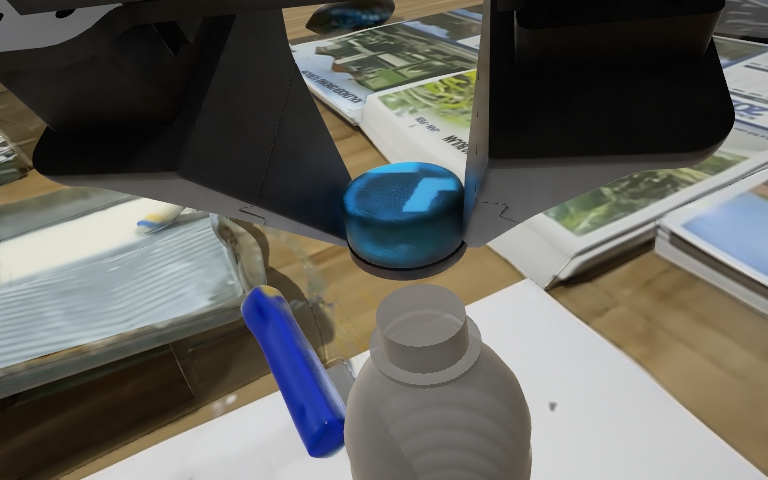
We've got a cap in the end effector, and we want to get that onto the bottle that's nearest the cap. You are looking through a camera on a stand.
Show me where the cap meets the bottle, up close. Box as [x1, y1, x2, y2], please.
[260, 110, 530, 380]
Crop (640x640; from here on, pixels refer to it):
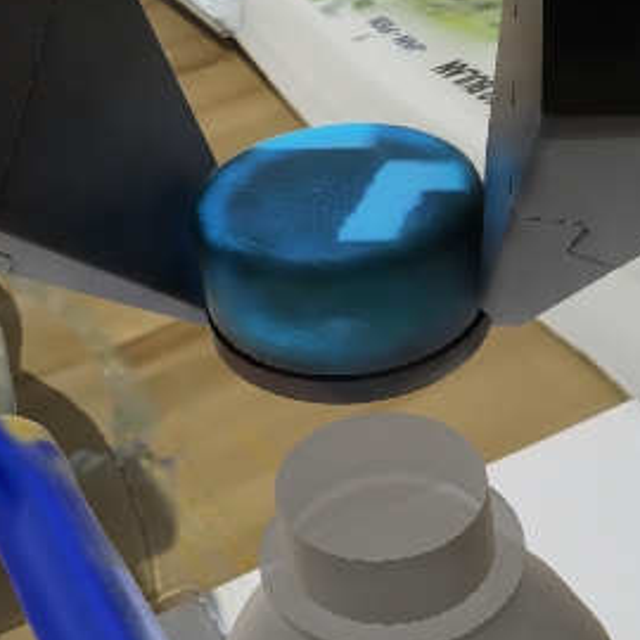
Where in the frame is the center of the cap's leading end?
(350, 310)
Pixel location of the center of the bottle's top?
(380, 480)
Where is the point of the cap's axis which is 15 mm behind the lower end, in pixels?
(337, 197)
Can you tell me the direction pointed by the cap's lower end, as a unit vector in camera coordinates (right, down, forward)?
[0.12, 0.80, 0.59]
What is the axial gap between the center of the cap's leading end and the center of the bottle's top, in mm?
24 mm
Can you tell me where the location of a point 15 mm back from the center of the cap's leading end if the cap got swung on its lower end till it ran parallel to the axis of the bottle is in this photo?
(337, 196)
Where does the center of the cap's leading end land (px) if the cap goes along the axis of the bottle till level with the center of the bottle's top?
(366, 466)
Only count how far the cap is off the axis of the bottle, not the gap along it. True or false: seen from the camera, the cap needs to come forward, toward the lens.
True
